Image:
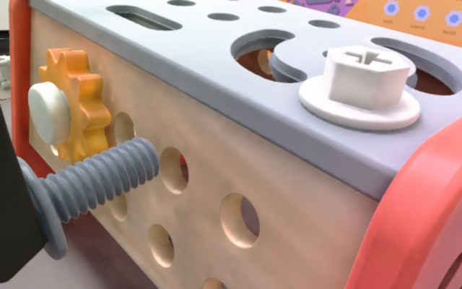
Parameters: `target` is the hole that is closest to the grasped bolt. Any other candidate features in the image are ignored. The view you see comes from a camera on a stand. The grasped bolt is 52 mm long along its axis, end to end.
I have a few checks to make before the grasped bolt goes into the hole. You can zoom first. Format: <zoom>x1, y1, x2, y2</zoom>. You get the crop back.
<zoom>20, 40, 230, 250</zoom>
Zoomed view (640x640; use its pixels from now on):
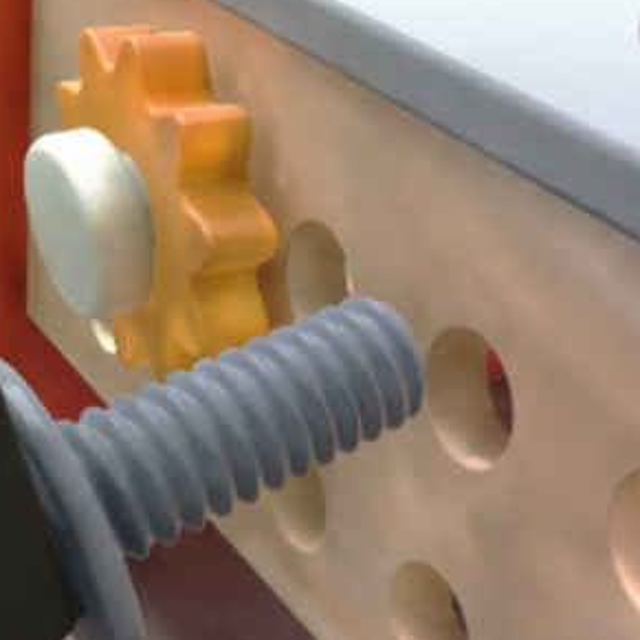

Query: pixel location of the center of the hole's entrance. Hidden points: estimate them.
(467, 398)

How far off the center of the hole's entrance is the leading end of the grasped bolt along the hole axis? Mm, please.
8.4 mm

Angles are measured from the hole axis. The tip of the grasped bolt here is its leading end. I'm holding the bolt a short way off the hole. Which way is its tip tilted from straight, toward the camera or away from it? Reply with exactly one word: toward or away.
toward

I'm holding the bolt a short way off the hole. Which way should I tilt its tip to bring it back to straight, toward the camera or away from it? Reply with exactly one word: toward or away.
away

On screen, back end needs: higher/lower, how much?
Higher, 13°

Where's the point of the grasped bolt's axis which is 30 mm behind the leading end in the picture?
(147, 468)

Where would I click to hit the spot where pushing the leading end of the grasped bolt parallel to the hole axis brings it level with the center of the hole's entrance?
(456, 341)

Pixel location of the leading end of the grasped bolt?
(397, 352)

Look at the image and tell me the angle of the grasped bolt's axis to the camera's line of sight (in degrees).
65°

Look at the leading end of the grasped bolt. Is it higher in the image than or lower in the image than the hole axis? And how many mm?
higher, 6.9 mm

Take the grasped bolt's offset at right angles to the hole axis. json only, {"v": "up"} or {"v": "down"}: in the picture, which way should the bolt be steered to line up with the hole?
{"v": "down"}

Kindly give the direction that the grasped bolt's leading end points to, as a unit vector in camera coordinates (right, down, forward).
[0.72, -0.37, 0.58]
